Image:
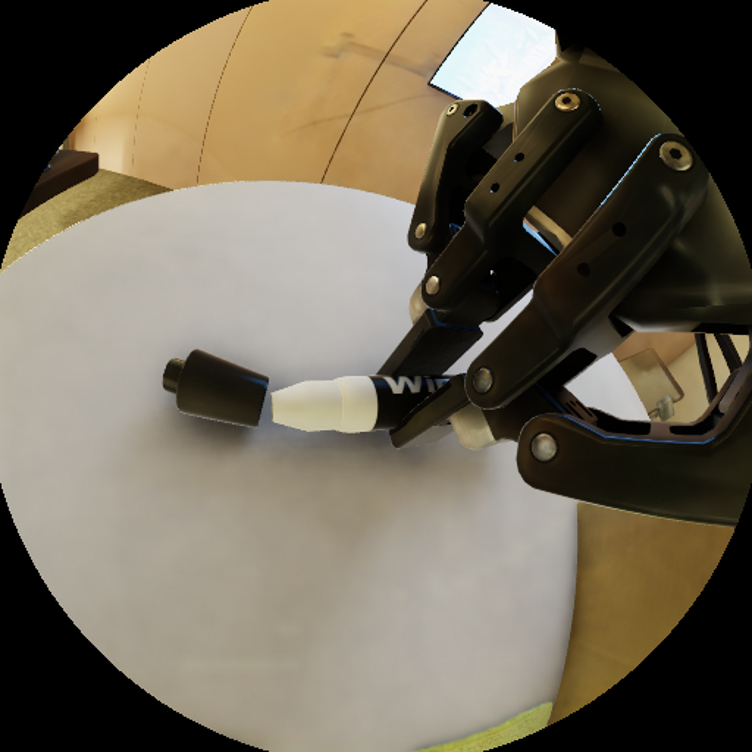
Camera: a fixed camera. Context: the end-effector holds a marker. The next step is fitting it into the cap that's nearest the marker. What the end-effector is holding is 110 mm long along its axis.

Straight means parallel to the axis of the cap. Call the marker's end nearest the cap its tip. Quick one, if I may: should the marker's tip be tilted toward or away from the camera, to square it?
Away

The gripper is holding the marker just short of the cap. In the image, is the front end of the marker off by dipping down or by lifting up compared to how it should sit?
down

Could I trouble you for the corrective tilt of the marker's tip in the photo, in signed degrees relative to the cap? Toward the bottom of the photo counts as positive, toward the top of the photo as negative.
-16°
